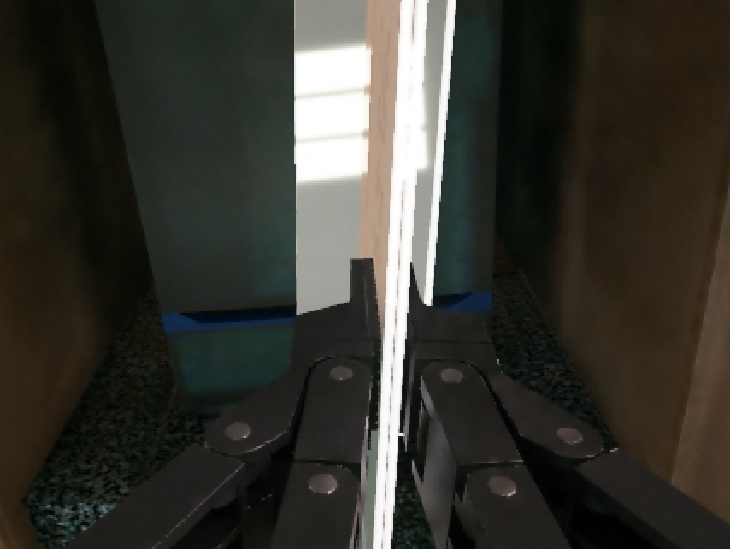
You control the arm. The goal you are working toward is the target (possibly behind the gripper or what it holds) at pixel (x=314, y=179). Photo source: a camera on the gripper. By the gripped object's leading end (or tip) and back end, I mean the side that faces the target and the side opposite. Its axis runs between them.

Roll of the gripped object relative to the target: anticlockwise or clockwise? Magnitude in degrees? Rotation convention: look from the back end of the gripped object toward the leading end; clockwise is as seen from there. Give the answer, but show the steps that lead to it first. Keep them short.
Across its leading end, its midline runs from x=295, y=157 to x=442, y=160
Matched to the target, that would run from x=296, y=163 to x=442, y=154
So it's rolled about 5° clockwise
So: 5° clockwise
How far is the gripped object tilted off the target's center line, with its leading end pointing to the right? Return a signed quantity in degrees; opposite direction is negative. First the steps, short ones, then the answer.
Leading end at x=369, y=158
50 mm back along its center line: x=374, y=206
If it were straight, that would be at x=375, y=213
The difference has a component of 1.7 px to the left
At about 4.05 px/mm, that's 1.7 / 4.05 = 0.4 mm
Its back end leans asin(0.4 / 50) = 0° that way
So: 0
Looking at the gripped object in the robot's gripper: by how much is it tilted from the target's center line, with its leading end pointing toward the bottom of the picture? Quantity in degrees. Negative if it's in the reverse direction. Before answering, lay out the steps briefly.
Leading end at x=369, y=158
50 mm back along its center line: x=374, y=206
If it were straight, that would be at x=375, y=213
The difference has a component of 7.1 px toward the top of the picture
At about 3.88 px/mm, that's 7.1 / 3.88 = 1.8 mm
Its back end leans asin(1.8 / 50) = 2° that way, so its leading end points toward the bottom of the picture
So: 2
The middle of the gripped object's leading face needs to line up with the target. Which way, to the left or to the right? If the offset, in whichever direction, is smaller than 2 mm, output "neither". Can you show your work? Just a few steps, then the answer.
Leading end at x=369, y=158, target at x=314, y=179
Gap along the axis ≈ 80.3 mm
Pushed straight on, it lands at x=362, y=105
Its miss has a component of 48.2 px to the right
Scale that way ≈ 2.39 px/mm
Offset = 48.2 / 2.39 = 20.2 mm
So: Left
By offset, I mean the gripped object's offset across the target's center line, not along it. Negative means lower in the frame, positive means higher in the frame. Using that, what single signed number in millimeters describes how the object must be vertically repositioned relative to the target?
-30.8 mm
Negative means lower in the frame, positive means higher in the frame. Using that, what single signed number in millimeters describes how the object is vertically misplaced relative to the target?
+30.8 mm
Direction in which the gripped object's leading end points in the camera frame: [0.01, -0.45, 0.90]
